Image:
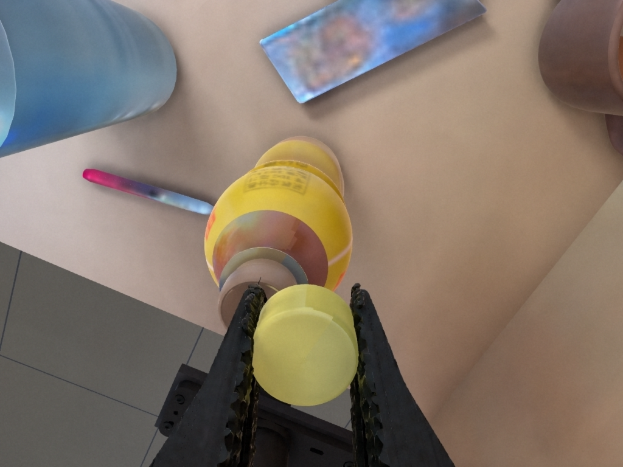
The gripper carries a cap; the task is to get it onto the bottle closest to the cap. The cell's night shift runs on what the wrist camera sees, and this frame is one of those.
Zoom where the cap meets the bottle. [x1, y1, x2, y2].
[170, 130, 470, 430]
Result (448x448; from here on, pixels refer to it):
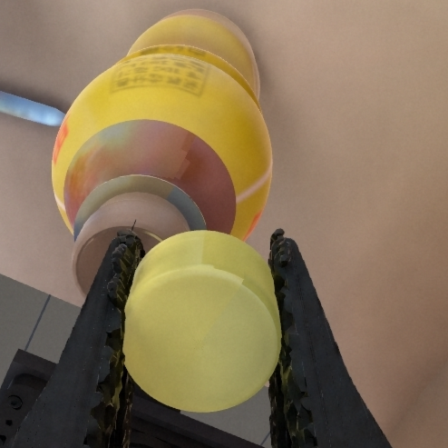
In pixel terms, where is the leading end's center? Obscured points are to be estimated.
(203, 298)
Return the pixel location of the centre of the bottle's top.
(128, 274)
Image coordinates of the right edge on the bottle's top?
(184, 285)
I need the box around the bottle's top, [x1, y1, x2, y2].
[71, 223, 185, 321]
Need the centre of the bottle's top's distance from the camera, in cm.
13.2 cm
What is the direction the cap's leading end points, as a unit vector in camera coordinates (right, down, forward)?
[0.03, -0.24, 0.97]
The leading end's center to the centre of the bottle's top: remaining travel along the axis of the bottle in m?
0.007 m
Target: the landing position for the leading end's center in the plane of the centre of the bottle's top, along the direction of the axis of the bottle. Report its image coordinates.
(205, 279)
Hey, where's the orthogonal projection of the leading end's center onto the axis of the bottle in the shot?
(122, 292)
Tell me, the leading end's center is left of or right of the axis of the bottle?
Right
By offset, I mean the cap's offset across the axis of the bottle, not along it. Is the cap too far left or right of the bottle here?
right
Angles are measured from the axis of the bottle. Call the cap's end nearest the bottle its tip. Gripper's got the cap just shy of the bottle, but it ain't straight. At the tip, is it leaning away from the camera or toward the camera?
Away
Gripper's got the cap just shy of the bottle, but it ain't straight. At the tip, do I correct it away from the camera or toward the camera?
Toward
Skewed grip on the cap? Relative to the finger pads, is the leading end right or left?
Right
